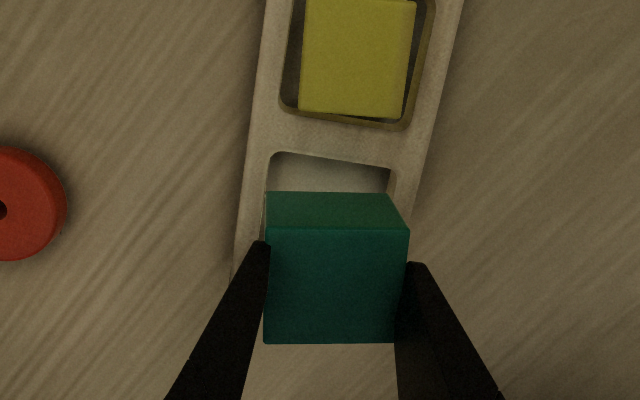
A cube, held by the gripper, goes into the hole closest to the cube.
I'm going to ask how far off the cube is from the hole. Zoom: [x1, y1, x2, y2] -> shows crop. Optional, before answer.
[170, 50, 470, 350]
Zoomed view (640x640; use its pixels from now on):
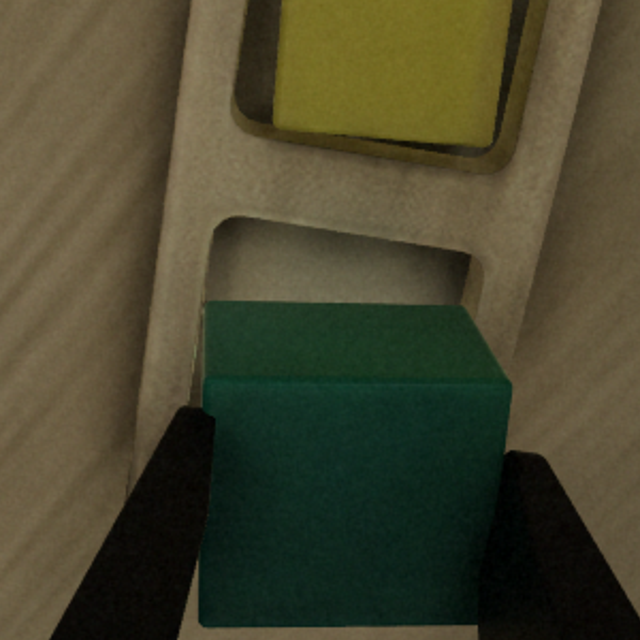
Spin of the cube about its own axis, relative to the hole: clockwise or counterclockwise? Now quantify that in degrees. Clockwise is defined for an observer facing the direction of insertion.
counterclockwise, 7 degrees
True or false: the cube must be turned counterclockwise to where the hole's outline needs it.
False
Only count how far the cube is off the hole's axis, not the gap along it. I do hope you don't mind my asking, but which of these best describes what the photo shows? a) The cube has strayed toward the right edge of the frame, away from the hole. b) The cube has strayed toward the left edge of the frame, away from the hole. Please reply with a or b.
b
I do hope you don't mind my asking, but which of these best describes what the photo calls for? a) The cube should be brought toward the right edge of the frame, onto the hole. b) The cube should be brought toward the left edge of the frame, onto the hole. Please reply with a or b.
a
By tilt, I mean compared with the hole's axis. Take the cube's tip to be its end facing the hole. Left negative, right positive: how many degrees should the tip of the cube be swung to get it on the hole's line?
4°
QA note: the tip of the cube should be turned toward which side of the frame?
Right
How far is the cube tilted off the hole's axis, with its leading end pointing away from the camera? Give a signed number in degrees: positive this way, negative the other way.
-2
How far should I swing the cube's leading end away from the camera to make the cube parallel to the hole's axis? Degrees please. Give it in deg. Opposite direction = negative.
2
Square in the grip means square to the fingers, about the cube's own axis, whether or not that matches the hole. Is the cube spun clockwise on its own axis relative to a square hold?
no
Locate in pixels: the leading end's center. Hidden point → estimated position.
(329, 413)
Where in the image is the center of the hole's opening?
(329, 360)
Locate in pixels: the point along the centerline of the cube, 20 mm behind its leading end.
(347, 490)
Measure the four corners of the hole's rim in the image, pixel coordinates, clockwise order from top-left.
(214, 210), (490, 256), (433, 497), (176, 460)
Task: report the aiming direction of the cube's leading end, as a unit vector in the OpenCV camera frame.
[-0.09, -0.36, 0.93]
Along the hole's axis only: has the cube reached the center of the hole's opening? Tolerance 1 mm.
no
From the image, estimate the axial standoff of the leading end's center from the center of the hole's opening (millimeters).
19.3 mm
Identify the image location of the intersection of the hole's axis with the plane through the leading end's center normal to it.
(334, 414)
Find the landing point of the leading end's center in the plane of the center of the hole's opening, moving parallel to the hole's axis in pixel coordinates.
(324, 360)
